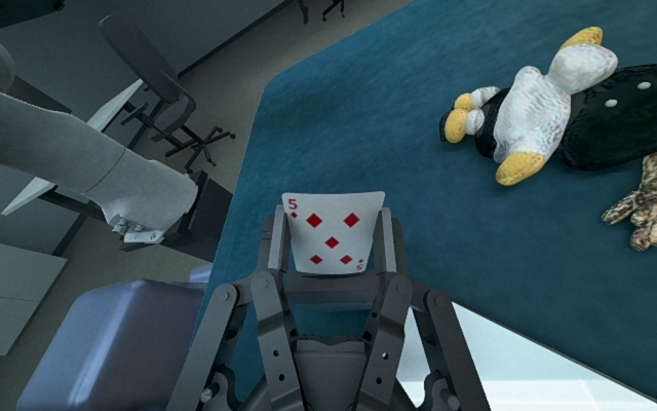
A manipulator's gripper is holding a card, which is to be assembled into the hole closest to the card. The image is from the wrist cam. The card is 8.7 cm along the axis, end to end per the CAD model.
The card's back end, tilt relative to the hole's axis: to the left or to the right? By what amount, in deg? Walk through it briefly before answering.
Leading end at (330, 272)
50 mm back along its center line: (332, 235)
If it were straight, that would be at (326, 236)
The difference has a component of 5.7 px to the right
At about 1.56 px/mm, that's 5.7 / 1.56 = 3.7 mm
Its back end leans asin(3.7 / 50) = 4° that way, so its leading end points to the left
Answer: 4 deg right
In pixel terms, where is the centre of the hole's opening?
(332, 277)
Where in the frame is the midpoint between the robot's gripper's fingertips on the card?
(332, 216)
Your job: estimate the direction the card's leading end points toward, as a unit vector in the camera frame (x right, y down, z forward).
[-0.01, 0.70, 0.71]
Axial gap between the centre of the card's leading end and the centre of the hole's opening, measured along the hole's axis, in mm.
12.4 mm
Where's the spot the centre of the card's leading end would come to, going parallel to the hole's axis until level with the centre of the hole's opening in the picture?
(331, 279)
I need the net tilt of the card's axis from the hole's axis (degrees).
4
